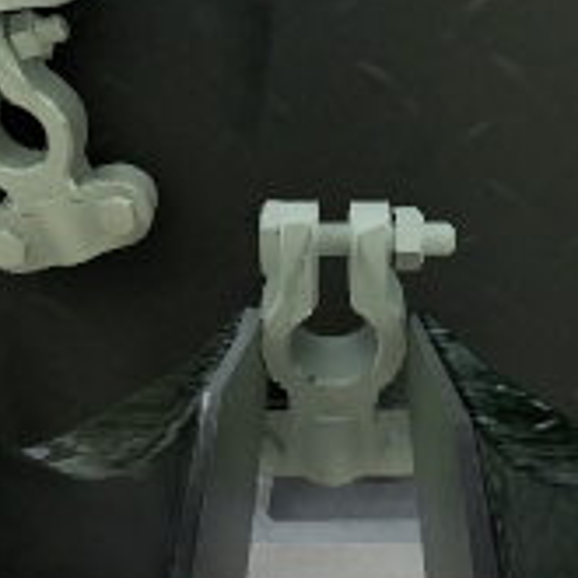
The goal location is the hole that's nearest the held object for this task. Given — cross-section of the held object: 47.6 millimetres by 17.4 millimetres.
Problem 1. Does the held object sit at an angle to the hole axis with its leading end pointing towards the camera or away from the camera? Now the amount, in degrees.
Towards, 13°
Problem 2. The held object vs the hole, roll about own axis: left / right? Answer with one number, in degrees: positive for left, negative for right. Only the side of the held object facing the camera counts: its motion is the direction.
-1
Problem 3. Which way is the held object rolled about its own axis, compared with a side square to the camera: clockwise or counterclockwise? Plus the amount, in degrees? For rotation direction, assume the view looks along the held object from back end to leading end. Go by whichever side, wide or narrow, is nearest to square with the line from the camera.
Counterclockwise, 1°
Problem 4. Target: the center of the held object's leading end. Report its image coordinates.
[332, 457]
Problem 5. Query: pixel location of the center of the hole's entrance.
[364, 482]
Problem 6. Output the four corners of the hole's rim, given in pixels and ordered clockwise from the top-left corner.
[263, 449], [464, 447], [474, 519], [258, 521]
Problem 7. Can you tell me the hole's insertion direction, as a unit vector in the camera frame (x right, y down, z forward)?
[0.01, 0.70, 0.71]
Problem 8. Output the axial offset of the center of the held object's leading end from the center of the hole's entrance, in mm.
12.8 mm
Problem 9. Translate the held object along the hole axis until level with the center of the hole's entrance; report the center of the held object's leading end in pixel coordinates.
[332, 486]
